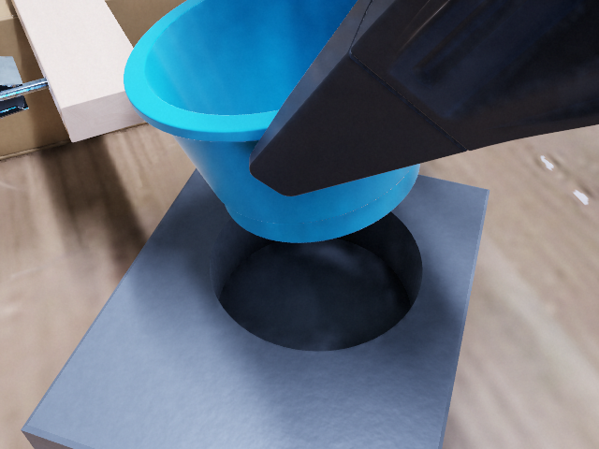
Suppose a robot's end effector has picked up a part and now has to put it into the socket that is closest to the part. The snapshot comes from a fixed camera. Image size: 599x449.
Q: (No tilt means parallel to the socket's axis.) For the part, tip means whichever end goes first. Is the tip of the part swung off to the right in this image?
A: Yes.

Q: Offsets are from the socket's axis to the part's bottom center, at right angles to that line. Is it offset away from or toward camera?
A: Away

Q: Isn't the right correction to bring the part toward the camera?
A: Yes

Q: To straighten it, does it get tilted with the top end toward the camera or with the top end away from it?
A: Top toward

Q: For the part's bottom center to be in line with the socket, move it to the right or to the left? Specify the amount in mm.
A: 0 mm

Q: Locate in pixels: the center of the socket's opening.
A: (315, 259)

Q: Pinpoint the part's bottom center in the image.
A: (319, 170)

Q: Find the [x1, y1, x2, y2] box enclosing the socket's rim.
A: [209, 187, 422, 350]

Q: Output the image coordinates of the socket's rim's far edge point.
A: (318, 186)

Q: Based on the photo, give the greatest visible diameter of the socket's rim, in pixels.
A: 213 px

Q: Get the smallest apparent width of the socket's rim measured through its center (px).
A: 163 px

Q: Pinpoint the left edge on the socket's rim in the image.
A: (210, 256)

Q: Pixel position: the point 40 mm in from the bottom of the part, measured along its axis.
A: (284, 37)

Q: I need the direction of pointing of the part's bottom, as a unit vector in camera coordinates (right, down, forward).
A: [0.22, 0.70, 0.68]

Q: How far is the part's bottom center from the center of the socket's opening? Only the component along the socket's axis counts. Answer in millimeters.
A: 31 mm

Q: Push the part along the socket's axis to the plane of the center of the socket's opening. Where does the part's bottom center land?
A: (316, 244)

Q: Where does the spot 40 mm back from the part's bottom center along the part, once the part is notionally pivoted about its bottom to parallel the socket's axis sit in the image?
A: (323, 37)
